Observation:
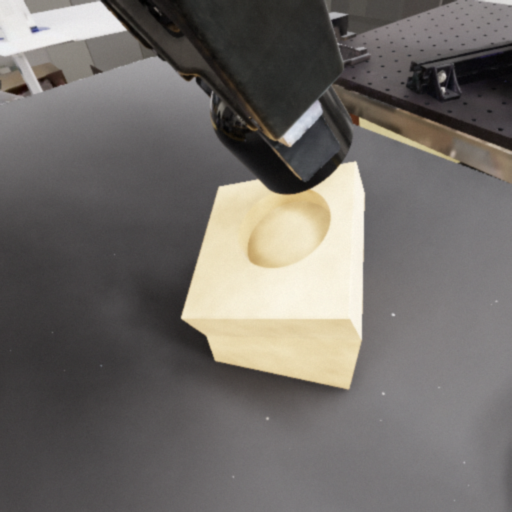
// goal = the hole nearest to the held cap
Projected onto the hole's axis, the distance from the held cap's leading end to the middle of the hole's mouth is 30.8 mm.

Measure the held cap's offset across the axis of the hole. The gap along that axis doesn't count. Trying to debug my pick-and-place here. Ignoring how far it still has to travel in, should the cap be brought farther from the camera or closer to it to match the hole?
Closer
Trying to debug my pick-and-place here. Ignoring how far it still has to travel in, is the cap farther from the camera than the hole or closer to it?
Farther
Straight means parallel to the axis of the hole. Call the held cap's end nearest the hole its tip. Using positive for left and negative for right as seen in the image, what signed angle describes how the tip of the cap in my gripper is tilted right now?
-12.2°
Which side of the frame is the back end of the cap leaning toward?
Left
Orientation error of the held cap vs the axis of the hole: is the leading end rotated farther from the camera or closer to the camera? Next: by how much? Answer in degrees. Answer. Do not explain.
3.8° farther
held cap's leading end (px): [302, 148]
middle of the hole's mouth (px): [282, 225]
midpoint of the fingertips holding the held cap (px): [288, 141]
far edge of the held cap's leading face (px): [285, 120]
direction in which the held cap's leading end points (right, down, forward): [0.56, 0.36, 0.74]
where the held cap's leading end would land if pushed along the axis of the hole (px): [318, 188]
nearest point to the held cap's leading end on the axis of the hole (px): [260, 189]
